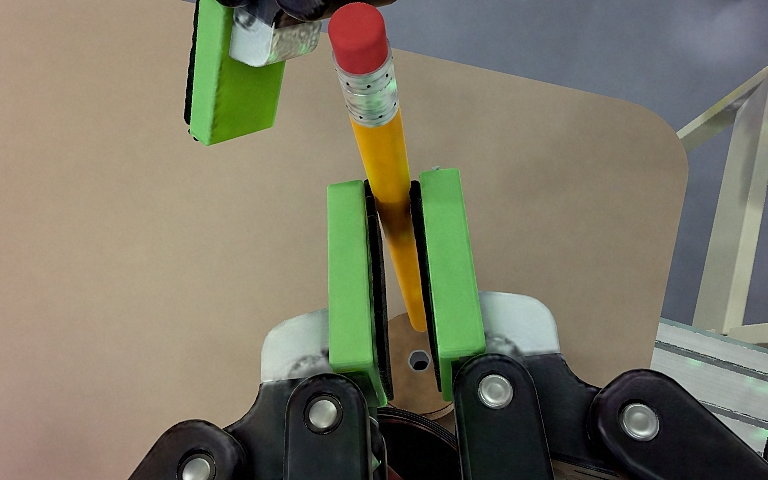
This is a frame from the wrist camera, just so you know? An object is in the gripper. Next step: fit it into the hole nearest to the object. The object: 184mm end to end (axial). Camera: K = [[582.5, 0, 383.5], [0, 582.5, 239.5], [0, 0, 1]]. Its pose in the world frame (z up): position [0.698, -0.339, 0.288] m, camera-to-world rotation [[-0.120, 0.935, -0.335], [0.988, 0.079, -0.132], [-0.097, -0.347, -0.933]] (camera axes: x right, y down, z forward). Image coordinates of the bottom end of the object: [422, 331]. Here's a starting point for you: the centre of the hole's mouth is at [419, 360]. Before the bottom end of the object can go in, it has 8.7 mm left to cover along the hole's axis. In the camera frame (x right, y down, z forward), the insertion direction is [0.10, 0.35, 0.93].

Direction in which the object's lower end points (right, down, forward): [0.10, 0.34, 0.93]
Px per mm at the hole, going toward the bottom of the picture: 2.4
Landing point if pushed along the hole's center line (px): [423, 335]

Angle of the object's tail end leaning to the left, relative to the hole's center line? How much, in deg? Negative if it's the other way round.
0.5

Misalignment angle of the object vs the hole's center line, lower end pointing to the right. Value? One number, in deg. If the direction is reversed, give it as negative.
0.5

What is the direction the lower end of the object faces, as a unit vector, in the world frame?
[-0.01, 0.01, -1.00]

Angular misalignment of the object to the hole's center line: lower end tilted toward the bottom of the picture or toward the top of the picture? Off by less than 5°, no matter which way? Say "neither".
neither

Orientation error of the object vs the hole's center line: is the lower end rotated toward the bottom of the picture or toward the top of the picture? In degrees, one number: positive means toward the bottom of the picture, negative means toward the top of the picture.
-0.4

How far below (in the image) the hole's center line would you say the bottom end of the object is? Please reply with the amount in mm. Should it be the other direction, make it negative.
-11

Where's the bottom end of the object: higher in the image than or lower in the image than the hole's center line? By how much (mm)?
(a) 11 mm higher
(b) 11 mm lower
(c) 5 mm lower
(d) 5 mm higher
a

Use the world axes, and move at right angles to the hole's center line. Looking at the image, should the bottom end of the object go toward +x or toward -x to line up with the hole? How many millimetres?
11 mm +x

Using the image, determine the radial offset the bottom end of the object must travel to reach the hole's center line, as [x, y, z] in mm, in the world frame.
[10.7, -0.8, 0.0]

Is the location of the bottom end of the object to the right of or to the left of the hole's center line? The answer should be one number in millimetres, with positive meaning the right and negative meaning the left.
2

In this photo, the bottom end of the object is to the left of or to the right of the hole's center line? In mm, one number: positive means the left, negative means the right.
-2

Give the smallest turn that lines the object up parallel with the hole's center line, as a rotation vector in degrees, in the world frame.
[0, 0, 0]
